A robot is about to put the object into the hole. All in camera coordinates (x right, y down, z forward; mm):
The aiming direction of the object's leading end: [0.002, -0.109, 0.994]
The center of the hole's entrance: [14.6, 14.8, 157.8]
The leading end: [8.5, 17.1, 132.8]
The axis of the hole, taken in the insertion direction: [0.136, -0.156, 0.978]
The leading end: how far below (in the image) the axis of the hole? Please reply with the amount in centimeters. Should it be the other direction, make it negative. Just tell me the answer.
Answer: -0.2
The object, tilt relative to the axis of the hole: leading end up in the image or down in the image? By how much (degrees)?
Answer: down, 3 degrees
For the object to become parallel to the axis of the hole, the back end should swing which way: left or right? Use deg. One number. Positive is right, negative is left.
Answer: -8
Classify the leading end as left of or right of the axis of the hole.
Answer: left
